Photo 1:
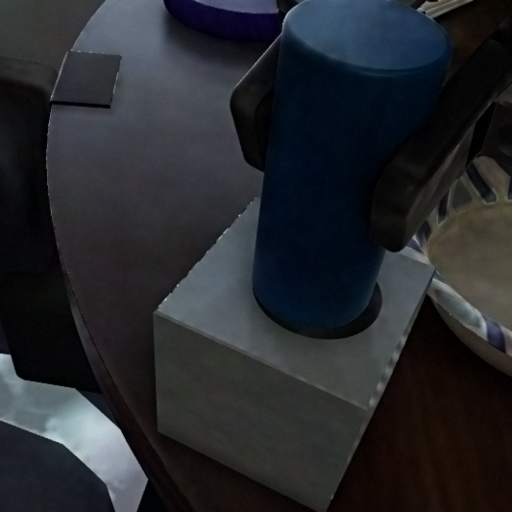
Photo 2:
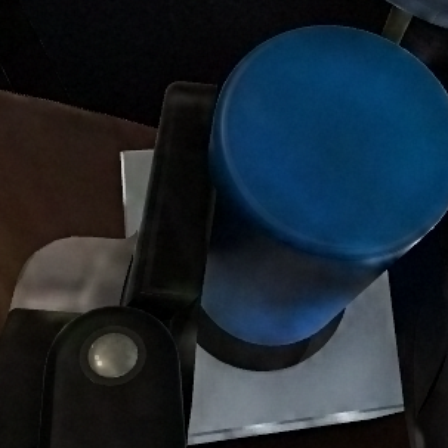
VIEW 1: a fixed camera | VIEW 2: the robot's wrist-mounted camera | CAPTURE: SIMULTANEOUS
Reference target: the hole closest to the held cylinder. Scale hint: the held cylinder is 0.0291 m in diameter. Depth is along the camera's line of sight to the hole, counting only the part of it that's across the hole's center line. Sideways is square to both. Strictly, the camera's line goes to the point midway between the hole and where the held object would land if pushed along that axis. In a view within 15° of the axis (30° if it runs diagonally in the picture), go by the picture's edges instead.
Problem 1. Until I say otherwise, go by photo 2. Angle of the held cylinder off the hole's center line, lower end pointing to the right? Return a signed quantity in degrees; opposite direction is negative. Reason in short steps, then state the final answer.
Lower end at [270, 265]
50 mm back along its center line: [325, 164]
If it were straight, that would be at [327, 169]
The difference has a component of 3.6 px to the left
At about 8.07 px/mm, that's 3.6 / 8.07 = 0.4 mm
Its tail end leans asin(0.4 / 50) = 0° that way
Answer: 0

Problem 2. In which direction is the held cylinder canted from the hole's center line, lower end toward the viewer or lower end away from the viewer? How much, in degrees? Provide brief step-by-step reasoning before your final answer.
Lower end at [270, 265]
50 mm back along its center line: [325, 164]
If it were straight, that would be at [327, 169]
The difference has a component of 3.3 px away from the viewer
At about 7.36 px/mm, that's 3.3 / 7.36 = 0.4 mm
Its tail end leans asin(0.4 / 50) = 0° that way
Answer: 0°

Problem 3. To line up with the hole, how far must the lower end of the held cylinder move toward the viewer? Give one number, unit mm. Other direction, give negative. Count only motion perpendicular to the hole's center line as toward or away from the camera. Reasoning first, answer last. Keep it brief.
Photo 2: lower end at [270, 265], hole at [262, 280]
Photo 1: lower end at [310, 285], hole at [317, 290]
Let g be the gap along the axis, d the offset away from photo 2's camera, and s the offset to the right in photo 2
s ≈ -0.1 mm
In photo 2 it looks 3.1 mm out along the axis: 0.25 g + 0.97 d = 3.1
In photo 1 it looks 0.8 mm out along the axis: 0.73 g - 0.43 d + 0.53 s = 0.8
Solving: g = 2.6 mm, d = 2.5 mm
Answer: +2.5
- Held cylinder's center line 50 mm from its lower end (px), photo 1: [356, 86]
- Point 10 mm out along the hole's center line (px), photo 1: [325, 259]
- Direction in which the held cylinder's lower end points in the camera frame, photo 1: [-0.09, 0.61, 0.79]
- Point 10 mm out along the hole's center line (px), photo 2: [269, 267]
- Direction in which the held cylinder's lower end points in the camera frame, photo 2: [-0.19, 0.37, 0.91]
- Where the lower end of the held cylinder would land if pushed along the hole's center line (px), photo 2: [268, 268]
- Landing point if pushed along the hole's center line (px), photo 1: [309, 293]
